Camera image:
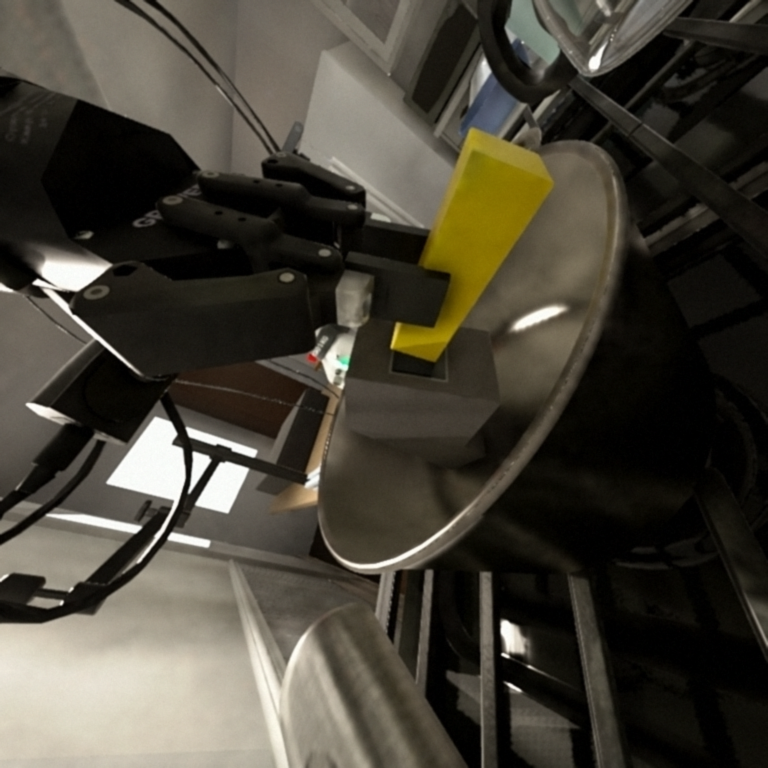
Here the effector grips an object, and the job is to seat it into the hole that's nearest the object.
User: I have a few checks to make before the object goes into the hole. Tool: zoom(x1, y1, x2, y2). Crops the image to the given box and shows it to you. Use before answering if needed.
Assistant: zoom(230, 110, 610, 490)
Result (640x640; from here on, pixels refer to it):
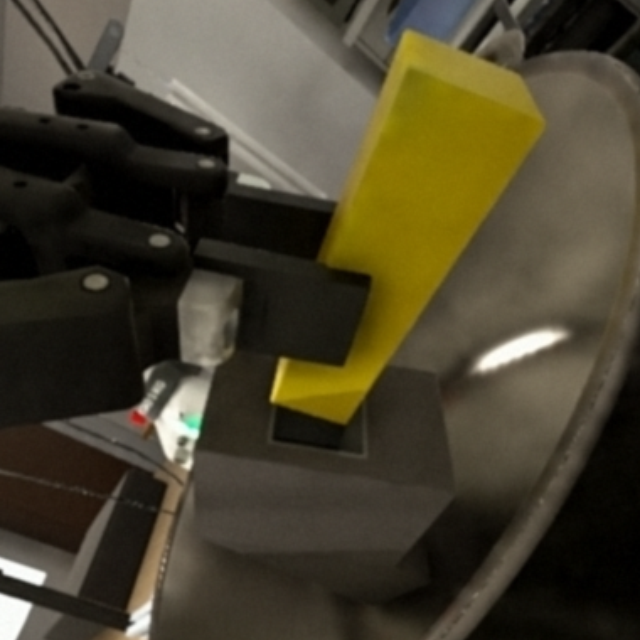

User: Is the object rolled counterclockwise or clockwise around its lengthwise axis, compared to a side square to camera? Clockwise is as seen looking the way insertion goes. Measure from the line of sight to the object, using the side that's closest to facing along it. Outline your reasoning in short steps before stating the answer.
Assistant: Across its leading end, its midline runs from (276, 373) to (347, 395)
Square to the camera, that would run from (279, 367) to (346, 401)
So it's rolled about 13° counterclockwise
=> counterclockwise

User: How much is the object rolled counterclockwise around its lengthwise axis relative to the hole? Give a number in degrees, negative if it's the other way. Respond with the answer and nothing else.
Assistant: -3

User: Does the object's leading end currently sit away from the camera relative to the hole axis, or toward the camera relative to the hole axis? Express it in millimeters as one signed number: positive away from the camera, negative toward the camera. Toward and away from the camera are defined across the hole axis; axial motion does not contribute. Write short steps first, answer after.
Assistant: Leading end at (312, 384), hole at (319, 412)
Gap along the axis ≈ 7.7 mm
Pushed straight in, it lands at (308, 401)
Its miss has a component of 7.2 px away from the camera
Scale that way ≈ 2.16 px/mm
Offset = 7.2 / 2.16 = 3.3 mm
=> +3.3

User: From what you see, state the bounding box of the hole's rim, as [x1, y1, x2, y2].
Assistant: [271, 373, 363, 455]

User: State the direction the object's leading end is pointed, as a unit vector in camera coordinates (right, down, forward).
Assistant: [-0.24, 0.53, 0.81]

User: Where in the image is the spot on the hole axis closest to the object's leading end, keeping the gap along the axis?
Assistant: (324, 395)

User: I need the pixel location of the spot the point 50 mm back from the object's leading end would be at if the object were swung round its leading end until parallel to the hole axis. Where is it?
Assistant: (355, 225)
